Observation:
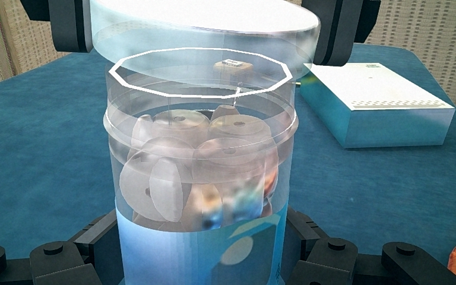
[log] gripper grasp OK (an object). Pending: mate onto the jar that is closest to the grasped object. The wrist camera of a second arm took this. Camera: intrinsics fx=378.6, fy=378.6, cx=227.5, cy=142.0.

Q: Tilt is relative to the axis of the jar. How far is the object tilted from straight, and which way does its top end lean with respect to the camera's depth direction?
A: 3 degrees, top end toward the camera
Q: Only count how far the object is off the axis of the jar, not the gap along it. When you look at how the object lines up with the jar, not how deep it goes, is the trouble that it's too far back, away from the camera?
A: No
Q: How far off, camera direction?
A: 3.4 mm too close to the camera.
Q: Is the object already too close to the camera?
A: Yes
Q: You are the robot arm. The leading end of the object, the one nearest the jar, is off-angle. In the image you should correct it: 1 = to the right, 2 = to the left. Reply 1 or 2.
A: 1
